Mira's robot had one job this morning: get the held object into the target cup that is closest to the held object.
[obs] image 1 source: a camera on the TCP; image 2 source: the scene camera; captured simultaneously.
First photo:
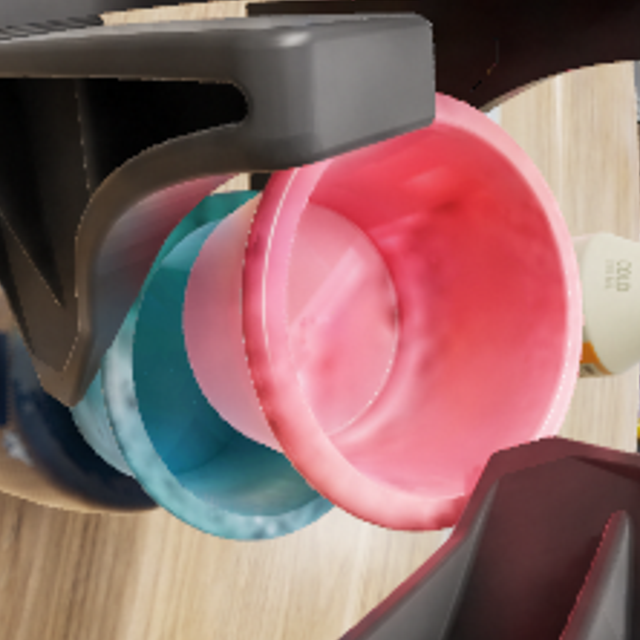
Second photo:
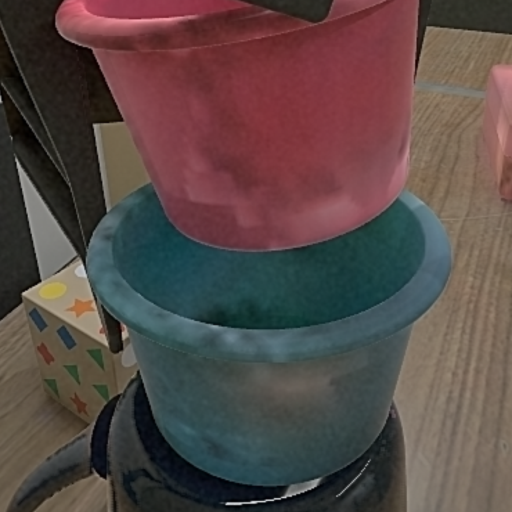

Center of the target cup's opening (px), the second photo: (267, 230)
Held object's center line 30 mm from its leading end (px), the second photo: (260, 50)
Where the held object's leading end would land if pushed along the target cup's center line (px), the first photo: (277, 323)
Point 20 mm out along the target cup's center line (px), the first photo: (334, 359)
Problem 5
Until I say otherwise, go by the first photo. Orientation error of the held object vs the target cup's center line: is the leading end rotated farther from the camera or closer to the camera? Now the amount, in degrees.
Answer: Farther, 9°
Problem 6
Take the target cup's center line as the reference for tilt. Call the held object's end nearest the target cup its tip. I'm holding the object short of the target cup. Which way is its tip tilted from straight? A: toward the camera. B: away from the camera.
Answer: B
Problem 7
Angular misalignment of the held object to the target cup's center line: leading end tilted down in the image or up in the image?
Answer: Up
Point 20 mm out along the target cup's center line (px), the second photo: (266, 144)
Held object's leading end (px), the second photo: (284, 182)
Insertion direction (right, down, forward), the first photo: [-0.61, 0.18, 0.77]
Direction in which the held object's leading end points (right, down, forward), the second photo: [0.18, 0.84, 0.51]
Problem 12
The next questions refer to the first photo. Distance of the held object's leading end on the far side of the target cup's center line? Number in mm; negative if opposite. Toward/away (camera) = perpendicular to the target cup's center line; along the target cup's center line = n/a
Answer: +3.3
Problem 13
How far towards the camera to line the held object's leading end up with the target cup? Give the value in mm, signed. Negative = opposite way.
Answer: +3.3
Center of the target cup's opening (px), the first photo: (269, 363)
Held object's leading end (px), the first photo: (298, 320)
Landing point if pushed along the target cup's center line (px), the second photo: (284, 211)
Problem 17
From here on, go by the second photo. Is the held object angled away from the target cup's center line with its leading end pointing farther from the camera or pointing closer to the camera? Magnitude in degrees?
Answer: Farther, 1°
